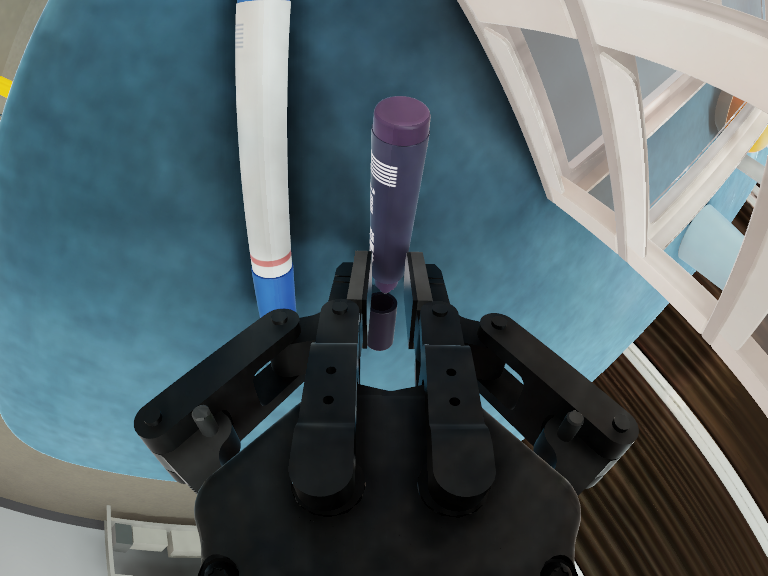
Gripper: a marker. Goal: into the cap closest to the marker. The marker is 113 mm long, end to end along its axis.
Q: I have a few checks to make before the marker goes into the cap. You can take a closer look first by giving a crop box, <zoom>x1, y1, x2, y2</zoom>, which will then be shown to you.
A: <zoom>330, 230, 440, 340</zoom>
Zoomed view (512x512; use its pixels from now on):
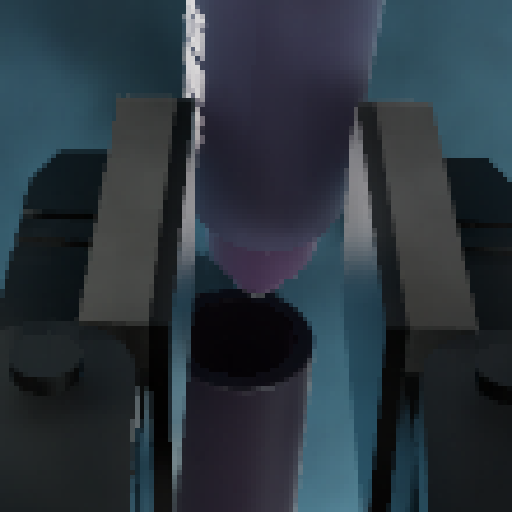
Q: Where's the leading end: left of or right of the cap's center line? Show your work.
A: Leading end at (256, 291), cap at (239, 336)
Gap along the axis ≈ 7.5 mm
Pushed straight in, it lands at (252, 339)
Its miss has a component of 13.7 px right
Scale that way ≈ 8.58 px/mm
Offset = 13.7 / 8.58 = 1.6 mm
Final answer: right
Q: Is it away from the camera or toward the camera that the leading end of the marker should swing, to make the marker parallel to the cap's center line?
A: toward
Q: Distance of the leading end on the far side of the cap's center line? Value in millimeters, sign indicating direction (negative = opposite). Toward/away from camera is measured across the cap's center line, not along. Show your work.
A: Leading end at (256, 291), cap at (239, 336)
Gap along the axis ≈ 7.5 mm
Pushed straight in, it lands at (252, 339)
Its miss has a component of 2.3 px toward the camera
Scale that way ≈ 5.87 px/mm
Offset = 2.3 / 5.87 = 0.4 mm
Final answer: -0.4
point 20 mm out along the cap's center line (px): (247, 202)
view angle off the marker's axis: 26°
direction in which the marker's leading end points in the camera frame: [-0.04, 0.45, 0.89]
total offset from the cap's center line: 1.6 mm
